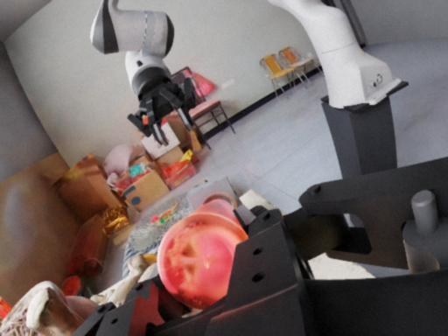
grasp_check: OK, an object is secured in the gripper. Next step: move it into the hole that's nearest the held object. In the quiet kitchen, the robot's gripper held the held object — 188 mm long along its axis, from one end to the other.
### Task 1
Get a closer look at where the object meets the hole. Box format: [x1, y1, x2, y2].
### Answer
[150, 160, 300, 310]
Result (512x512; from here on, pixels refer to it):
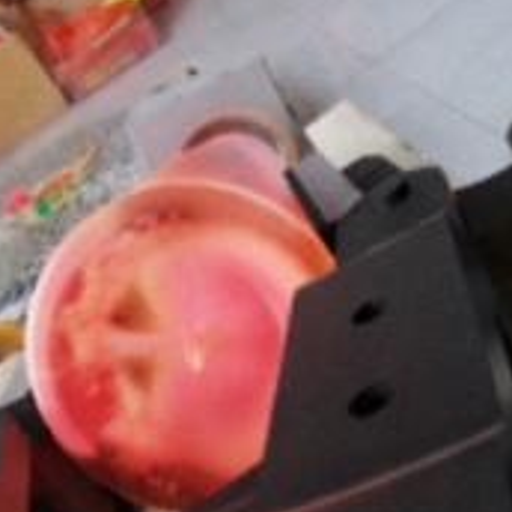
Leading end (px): (234, 185)
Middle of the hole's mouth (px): (232, 167)

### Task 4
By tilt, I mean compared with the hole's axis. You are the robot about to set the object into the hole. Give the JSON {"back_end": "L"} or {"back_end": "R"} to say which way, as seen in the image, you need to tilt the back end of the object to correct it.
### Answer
{"back_end": "R"}

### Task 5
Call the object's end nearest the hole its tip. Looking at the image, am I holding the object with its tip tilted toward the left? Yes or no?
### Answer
No
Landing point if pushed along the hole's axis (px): (233, 177)

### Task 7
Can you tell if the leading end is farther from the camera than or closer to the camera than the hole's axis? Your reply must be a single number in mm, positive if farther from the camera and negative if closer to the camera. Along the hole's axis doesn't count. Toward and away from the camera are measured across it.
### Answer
4.0

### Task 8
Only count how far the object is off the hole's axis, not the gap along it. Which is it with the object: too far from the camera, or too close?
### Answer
Too far from the camera, 4.0 mm.
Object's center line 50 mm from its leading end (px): (230, 200)
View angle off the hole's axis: 15 degrees

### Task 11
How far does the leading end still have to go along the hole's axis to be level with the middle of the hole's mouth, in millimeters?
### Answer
Unclear at this size: about 0 to 20 mm. A closer look would help.

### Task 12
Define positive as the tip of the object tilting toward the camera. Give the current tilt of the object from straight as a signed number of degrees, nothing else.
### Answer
-12

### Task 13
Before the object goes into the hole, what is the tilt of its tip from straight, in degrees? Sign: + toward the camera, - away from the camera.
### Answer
-12°
